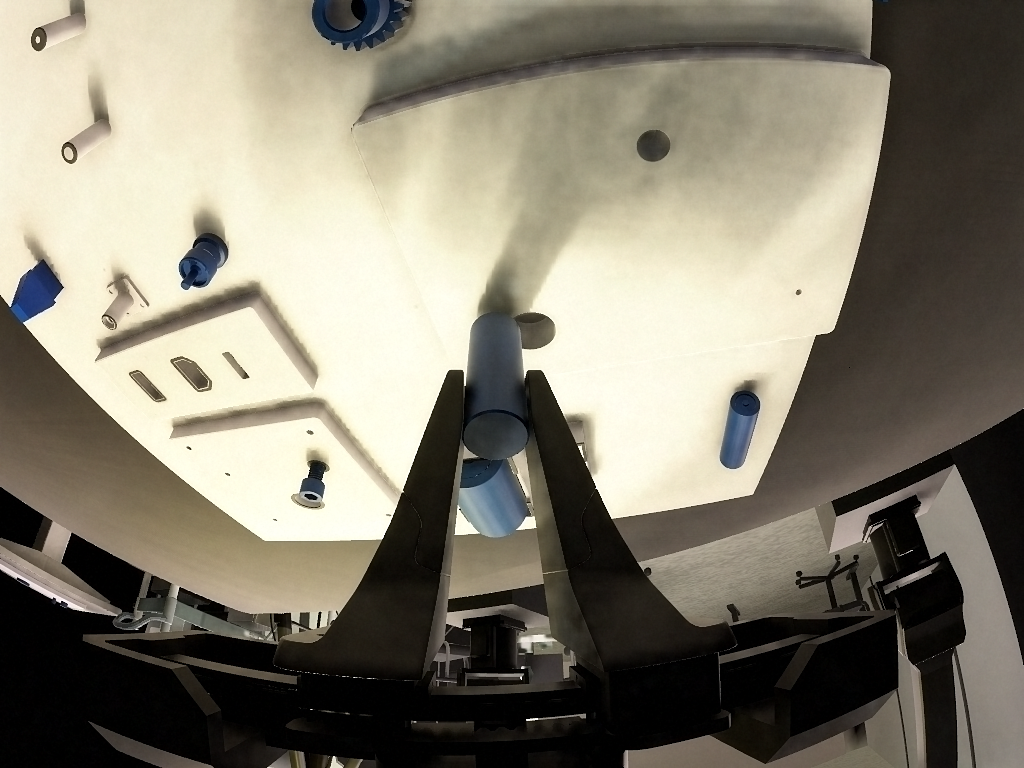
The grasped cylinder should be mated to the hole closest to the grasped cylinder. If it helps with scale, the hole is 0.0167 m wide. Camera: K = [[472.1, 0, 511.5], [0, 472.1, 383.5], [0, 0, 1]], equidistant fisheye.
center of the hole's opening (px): [530, 331]
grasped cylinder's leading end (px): [495, 333]
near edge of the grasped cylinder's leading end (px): [494, 311]
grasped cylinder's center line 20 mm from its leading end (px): [495, 368]
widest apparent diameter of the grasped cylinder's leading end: 50 px
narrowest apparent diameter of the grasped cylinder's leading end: 43 px
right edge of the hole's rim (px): [556, 331]
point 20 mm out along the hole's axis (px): [533, 376]
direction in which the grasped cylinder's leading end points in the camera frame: [-0.03, -0.58, 0.81]

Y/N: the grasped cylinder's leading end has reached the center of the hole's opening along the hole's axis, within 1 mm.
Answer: no
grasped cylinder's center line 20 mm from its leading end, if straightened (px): [494, 380]
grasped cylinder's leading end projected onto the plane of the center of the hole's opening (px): [495, 322]

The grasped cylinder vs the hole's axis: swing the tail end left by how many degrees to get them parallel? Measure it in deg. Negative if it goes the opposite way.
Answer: +1

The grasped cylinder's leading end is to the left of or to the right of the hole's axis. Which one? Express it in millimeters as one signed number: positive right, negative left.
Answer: -11.7

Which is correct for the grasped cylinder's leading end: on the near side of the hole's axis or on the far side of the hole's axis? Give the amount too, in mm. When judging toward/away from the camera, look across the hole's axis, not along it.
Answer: 4.4 mm to the near side

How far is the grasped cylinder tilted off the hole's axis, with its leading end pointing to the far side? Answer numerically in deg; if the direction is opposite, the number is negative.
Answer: +13

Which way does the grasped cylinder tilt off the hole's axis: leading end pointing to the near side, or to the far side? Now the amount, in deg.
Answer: 13° to the far side
